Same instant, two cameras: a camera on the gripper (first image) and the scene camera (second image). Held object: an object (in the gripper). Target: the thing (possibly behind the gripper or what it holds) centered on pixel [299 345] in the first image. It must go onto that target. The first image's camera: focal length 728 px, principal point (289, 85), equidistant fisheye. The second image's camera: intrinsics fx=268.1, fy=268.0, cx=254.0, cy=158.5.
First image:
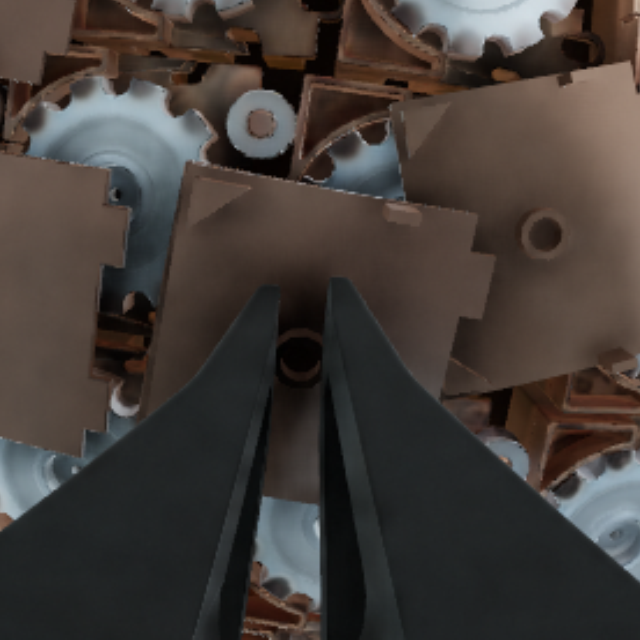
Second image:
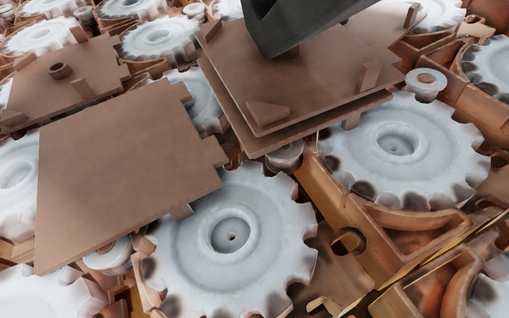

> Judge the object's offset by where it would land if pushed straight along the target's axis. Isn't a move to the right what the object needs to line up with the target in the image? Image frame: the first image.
No
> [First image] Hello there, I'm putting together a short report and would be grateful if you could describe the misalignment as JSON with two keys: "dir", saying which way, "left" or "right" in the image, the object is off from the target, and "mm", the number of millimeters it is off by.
{"dir": "right", "mm": 2.9}
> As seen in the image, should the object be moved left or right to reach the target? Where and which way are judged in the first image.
Left
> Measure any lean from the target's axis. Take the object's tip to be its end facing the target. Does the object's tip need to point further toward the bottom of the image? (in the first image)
Yes
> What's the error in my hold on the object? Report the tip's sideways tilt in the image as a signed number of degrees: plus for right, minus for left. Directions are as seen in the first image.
-2°
